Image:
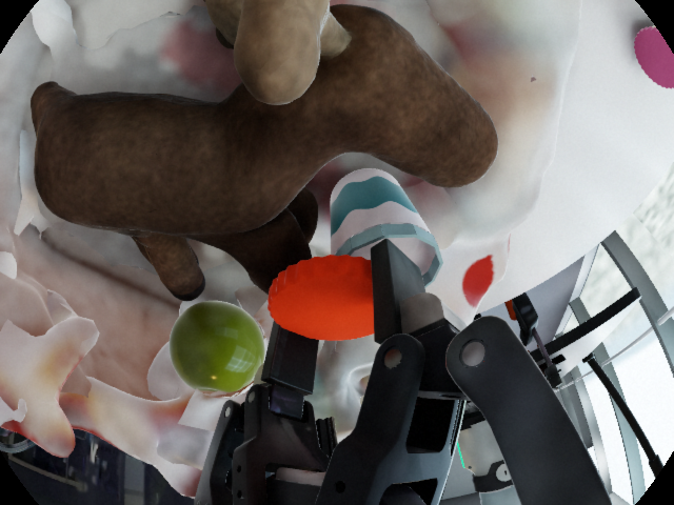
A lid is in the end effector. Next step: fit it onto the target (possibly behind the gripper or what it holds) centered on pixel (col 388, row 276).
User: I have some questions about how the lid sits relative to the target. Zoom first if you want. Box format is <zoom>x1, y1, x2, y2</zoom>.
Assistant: <zoom>180, 130, 530, 480</zoom>
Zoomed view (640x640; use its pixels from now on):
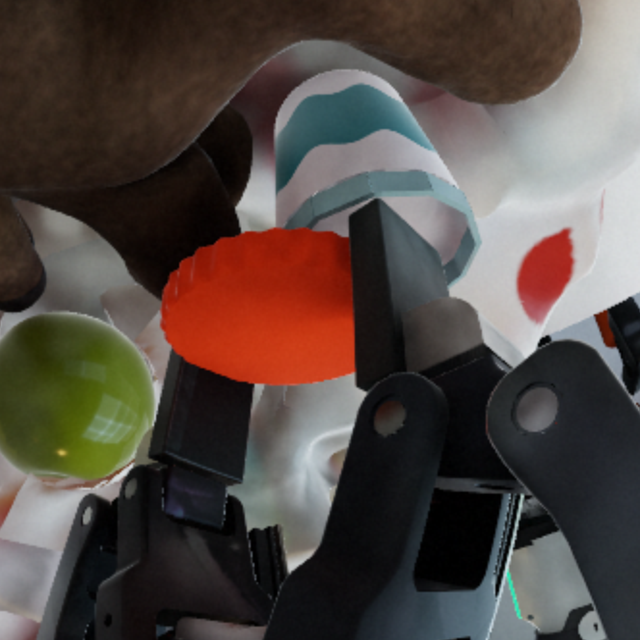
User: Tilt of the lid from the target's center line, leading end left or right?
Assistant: right
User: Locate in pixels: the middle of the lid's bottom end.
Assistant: [285, 305]
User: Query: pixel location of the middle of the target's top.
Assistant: [382, 266]
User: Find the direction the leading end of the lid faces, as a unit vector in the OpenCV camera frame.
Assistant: [-0.03, -0.74, 0.67]
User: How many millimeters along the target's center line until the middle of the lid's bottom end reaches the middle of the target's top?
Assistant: 4.4 mm
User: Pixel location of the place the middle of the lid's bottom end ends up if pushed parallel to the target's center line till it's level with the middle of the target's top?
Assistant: [283, 289]
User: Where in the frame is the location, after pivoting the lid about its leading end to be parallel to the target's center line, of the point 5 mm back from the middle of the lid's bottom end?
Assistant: [287, 325]
